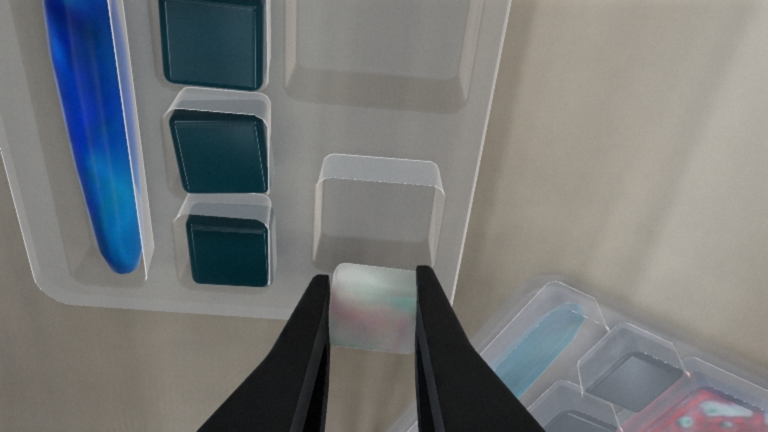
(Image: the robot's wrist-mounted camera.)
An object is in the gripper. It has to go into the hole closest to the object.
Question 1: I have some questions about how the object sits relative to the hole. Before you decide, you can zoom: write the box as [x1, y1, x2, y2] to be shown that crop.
[260, 130, 500, 370]
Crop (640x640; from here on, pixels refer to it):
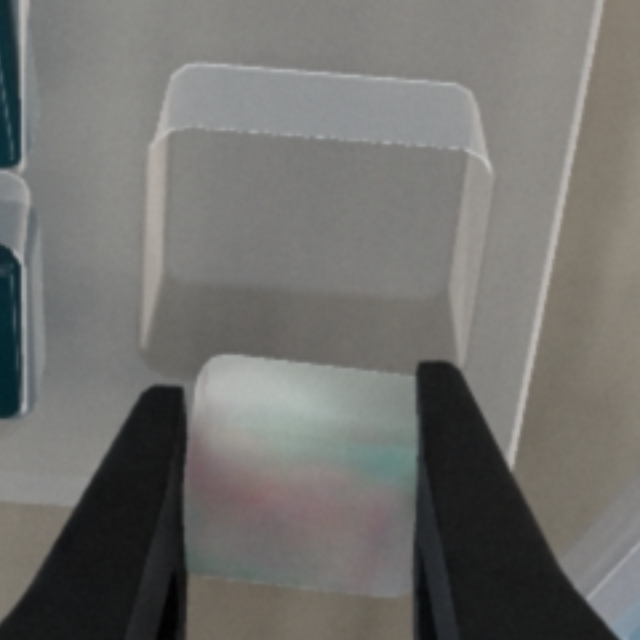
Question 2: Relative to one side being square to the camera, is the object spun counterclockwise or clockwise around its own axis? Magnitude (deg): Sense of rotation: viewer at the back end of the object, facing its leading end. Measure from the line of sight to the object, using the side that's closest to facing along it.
8° clockwise
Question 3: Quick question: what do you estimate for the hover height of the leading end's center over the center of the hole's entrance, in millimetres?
10.7
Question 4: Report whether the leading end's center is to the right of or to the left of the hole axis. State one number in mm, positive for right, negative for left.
0.4
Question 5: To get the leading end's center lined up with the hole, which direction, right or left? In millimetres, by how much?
0.4 mm left
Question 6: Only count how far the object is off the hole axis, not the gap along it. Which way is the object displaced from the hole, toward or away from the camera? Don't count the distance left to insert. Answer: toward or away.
away
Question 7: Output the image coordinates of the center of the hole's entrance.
(311, 269)
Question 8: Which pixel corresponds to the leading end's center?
(311, 436)
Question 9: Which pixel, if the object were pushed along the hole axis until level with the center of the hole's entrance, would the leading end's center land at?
(313, 353)
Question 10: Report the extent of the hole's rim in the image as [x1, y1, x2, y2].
[137, 126, 501, 397]
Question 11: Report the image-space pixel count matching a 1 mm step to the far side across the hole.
9.0
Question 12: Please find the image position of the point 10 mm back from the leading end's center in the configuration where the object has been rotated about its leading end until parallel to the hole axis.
(309, 521)
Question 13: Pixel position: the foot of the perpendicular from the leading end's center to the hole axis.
(309, 350)
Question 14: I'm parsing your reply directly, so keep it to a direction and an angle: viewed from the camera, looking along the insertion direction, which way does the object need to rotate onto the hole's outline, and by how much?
counterclockwise 4°
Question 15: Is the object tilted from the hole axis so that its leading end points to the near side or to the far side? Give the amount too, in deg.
0°
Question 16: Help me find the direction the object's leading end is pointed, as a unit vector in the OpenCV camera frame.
[0.01, -0.61, 0.79]
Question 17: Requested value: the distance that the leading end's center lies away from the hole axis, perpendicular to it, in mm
9.7
